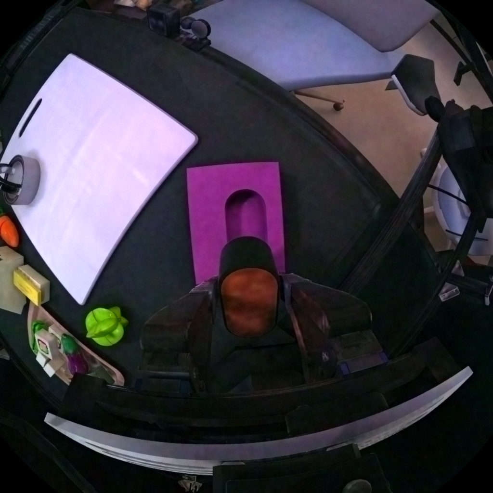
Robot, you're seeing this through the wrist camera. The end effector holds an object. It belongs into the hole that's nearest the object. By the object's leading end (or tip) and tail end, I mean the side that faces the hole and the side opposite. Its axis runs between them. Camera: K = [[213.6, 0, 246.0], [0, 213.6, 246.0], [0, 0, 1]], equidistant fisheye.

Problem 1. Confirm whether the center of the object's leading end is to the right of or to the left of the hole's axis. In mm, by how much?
1 mm left
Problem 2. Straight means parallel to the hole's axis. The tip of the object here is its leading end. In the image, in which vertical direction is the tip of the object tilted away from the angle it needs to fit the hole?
Up
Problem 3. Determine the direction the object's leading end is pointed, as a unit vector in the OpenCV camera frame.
[-0.06, -0.52, 0.85]
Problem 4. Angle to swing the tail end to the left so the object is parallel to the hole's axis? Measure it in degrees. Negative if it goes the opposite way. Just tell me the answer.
2
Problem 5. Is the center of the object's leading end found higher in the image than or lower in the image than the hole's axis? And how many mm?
35 mm lower
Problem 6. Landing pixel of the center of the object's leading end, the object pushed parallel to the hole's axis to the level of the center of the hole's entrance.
[245, 263]
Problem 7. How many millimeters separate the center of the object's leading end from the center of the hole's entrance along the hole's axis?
Hard to tell from nearly end-on: roughly 39 to 60 mm. A look from the side would help.
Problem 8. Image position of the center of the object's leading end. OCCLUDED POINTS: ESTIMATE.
[247, 275]
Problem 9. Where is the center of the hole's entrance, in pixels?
[246, 226]
